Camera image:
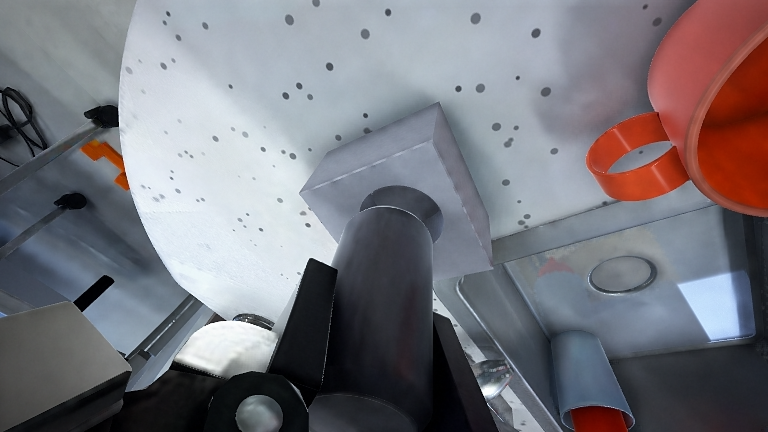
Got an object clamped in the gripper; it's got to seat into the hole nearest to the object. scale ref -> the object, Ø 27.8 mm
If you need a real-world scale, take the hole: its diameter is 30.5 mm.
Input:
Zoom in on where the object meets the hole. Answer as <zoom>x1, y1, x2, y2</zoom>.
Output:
<zoom>160, 52, 540, 432</zoom>
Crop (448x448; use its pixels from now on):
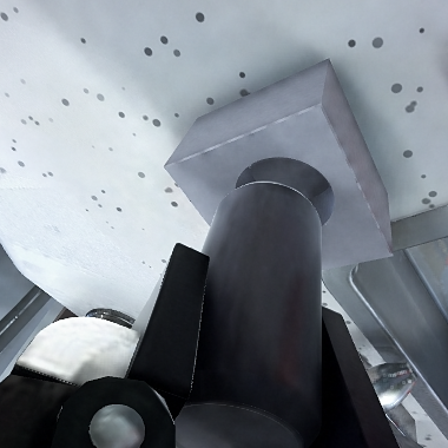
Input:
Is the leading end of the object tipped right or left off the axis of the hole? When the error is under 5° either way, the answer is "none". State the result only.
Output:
none
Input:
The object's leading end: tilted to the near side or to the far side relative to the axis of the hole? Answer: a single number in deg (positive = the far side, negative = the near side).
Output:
4
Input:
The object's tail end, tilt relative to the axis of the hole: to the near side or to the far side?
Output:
near side
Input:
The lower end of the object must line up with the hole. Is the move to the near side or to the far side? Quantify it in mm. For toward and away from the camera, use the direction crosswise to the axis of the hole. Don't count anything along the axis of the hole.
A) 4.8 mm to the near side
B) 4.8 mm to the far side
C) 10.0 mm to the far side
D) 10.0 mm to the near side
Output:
B
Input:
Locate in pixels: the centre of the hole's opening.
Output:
(283,199)
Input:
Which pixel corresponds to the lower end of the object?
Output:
(269,217)
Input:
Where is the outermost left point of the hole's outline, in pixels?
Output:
(235,187)
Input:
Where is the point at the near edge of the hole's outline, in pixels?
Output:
(294,159)
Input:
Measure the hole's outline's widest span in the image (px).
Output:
101
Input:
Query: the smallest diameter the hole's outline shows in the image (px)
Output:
77
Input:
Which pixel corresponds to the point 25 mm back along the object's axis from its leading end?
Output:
(256,290)
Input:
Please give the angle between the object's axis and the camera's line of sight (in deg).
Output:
39
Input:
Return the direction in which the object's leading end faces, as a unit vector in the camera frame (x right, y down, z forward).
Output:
[0.12, -0.57, 0.81]
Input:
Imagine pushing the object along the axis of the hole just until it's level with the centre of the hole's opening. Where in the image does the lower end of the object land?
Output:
(277,185)
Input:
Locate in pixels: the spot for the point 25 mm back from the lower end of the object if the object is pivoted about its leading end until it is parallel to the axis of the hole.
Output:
(248,293)
